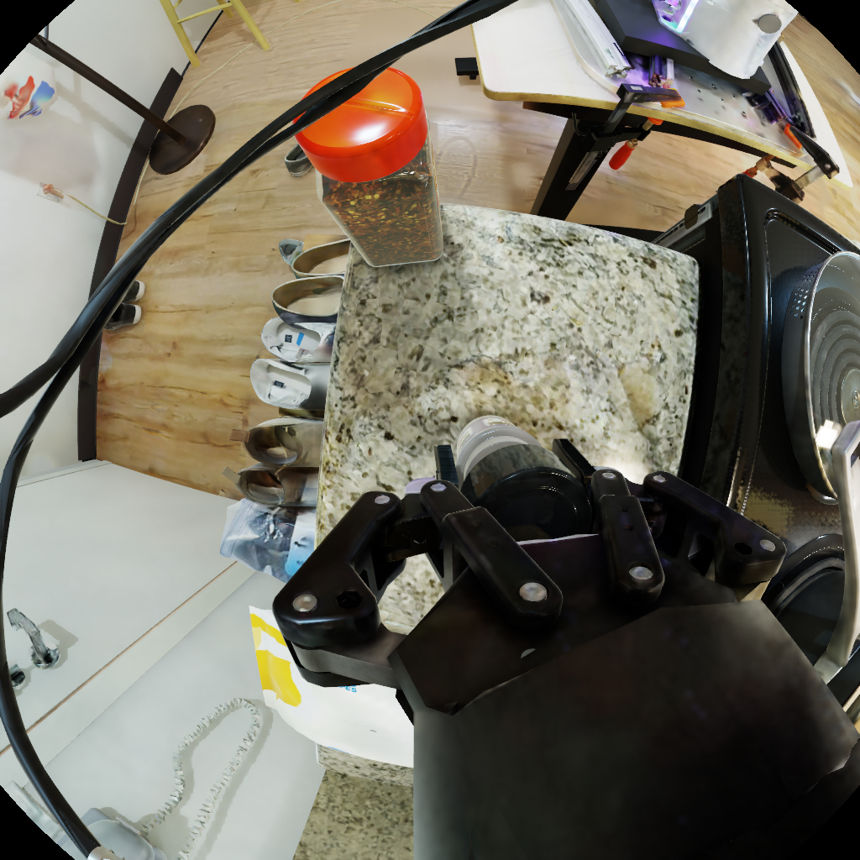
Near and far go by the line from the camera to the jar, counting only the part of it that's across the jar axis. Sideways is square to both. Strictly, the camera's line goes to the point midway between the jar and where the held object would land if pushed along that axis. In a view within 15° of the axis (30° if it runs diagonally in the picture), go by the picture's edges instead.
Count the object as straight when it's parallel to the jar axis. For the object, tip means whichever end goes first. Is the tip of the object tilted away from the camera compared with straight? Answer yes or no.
no
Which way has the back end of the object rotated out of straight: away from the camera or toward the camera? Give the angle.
Away from the camera, 14°
